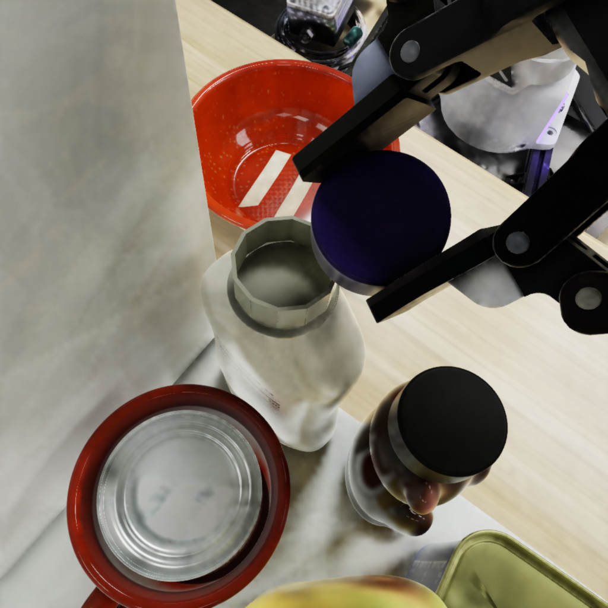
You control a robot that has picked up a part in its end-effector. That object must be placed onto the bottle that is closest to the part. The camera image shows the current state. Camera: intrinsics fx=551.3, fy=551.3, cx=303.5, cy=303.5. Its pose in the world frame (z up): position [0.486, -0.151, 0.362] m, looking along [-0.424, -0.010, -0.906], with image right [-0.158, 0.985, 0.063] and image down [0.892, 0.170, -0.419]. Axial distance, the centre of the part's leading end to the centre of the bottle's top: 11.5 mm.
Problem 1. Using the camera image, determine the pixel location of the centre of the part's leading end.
(375, 232)
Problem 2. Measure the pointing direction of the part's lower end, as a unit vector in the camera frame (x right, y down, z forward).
[0.04, 0.15, 0.99]
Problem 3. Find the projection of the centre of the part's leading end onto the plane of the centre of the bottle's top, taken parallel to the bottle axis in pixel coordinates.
(369, 250)
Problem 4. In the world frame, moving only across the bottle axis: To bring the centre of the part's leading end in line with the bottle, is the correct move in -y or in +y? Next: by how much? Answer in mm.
-y, 27.0 mm
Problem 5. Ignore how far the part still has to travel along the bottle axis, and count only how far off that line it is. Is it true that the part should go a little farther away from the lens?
No
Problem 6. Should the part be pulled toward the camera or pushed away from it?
pulled
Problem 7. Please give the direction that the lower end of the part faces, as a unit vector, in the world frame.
[-0.29, 0.05, -0.96]
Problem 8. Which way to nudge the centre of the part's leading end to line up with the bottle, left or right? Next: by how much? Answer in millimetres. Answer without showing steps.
Left, 26.7 mm
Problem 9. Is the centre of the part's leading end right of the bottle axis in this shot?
Yes
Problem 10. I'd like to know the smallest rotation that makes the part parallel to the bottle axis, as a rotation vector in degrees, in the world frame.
[-3, -17, 0]
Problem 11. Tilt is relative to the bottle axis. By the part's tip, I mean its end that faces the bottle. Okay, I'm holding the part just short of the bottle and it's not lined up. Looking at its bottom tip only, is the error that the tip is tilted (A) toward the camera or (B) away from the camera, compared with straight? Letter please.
B
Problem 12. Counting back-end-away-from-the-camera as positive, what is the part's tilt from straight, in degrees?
-17 degrees
